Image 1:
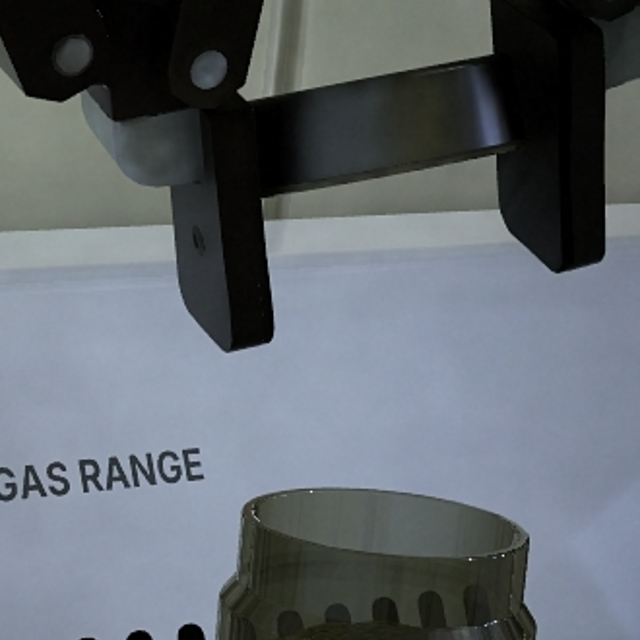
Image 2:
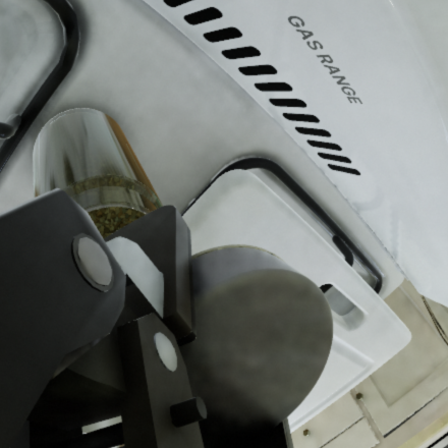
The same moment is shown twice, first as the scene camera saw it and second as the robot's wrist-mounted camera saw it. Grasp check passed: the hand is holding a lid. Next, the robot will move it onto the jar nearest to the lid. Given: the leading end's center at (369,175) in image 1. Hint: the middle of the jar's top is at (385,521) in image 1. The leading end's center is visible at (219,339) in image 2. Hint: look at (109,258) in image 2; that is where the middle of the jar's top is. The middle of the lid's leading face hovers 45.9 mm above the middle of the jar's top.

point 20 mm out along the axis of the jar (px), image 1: (399,382)
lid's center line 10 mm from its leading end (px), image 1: (357,106)
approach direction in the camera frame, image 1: [-0.07, 0.97, 0.23]
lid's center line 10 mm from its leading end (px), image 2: (240,364)
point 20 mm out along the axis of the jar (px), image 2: (122,303)
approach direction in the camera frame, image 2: [-0.33, -0.70, 0.64]
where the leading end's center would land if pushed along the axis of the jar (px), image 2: (163,225)
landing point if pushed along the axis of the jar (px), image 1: (339,487)

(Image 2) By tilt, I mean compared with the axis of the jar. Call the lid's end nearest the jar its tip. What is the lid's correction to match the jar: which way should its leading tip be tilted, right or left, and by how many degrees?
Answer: Right, 7.9 degrees

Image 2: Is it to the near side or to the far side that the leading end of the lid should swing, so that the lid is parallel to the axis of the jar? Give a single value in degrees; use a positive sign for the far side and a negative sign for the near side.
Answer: -14.9

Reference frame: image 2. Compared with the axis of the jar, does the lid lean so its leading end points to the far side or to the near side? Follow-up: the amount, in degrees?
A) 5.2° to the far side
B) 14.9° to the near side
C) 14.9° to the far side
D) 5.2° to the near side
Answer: C

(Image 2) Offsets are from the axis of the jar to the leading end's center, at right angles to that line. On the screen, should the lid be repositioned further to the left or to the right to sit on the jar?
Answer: It should be repositioned further to the left.

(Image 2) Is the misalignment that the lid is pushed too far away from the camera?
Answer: No

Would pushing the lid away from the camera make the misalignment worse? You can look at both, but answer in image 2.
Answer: No

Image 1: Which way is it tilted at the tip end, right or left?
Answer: right

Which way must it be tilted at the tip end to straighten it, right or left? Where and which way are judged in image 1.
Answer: left

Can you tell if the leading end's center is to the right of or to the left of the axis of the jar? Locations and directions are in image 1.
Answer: left

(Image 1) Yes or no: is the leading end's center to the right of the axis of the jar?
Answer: no
